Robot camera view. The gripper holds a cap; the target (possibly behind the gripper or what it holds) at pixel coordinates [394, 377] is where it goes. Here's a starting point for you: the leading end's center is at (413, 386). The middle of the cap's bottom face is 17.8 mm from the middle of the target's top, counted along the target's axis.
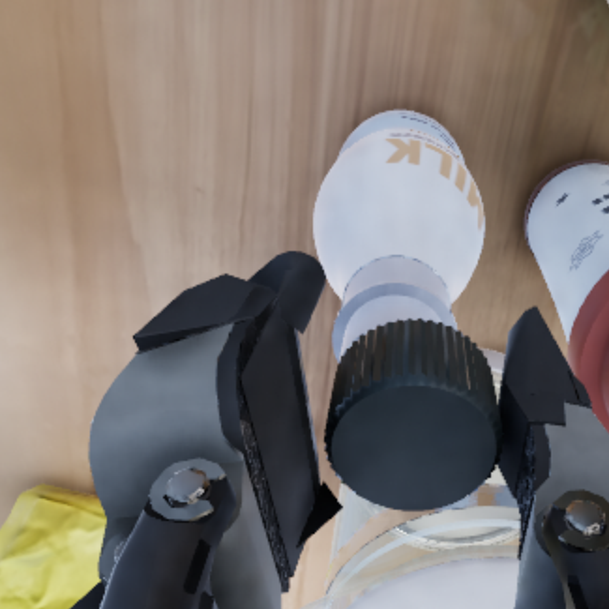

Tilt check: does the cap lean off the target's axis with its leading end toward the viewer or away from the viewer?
toward
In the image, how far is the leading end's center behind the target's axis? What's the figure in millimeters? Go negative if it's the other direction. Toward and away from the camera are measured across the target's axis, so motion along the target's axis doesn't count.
-8.0
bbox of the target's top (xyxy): [337, 325, 451, 424]
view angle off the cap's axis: 36°
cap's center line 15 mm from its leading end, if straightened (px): (414, 429)
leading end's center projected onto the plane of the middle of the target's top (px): (413, 346)
